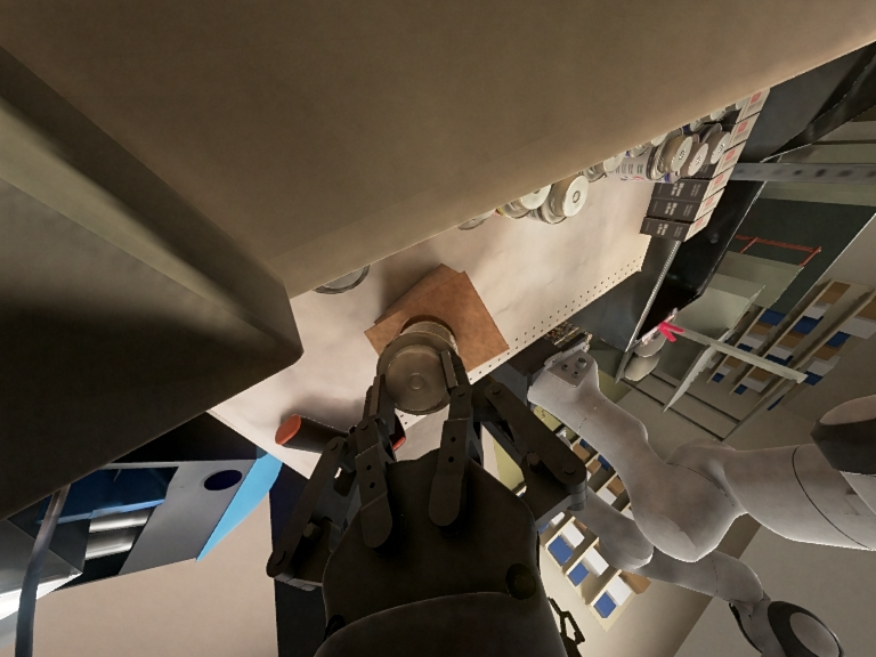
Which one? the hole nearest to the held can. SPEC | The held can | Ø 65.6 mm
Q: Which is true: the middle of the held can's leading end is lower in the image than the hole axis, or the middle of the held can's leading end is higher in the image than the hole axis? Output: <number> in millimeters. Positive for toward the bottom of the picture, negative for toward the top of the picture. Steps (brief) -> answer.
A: Leading end at (427, 351), hole at (424, 346)
Gap along the axis ≈ 5.3 mm
Pushed straight in, it lands at (427, 350)
Its miss has a component of 3.9 px toward the bottom of the picture
Scale that way ≈ 0.9 px/mm
Offset = 3.9 / 0.9 = 4.3 mm
Final answer: 4.3
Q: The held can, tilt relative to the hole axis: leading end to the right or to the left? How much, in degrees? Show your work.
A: Leading end at (427, 351)
50 mm back along its center line: (422, 364)
If it were straight, that would be at (422, 364)
The difference has a component of 0.5 px to the right
At about 1.14 px/mm, that's 0.5 / 1.14 = 0.4 mm
Its tail end leans asin(0.4 / 50) = 0° that way
Final answer: 0°
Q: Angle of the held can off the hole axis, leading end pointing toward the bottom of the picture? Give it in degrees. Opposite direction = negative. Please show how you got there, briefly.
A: Leading end at (427, 351)
50 mm back along its center line: (422, 364)
If it were straight, that would be at (422, 364)
The difference has a component of 0.4 px toward the top of the picture
At about 1.12 px/mm, that's 0.4 / 1.12 = 0.4 mm
Its tail end leans asin(0.4 / 50) = 0° that way
Final answer: 0
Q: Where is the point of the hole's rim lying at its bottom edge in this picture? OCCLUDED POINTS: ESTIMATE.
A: (425, 377)
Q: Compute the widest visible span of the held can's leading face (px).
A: 62 px
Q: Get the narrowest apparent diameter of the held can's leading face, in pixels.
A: 60 px
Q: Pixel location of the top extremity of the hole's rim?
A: (424, 314)
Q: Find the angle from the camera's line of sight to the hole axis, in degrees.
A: 13°
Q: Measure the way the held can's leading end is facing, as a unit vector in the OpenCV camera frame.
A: [0.04, -0.13, 0.99]
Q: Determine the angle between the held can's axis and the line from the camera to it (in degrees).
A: 13°
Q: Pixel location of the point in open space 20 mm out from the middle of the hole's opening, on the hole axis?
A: (422, 350)
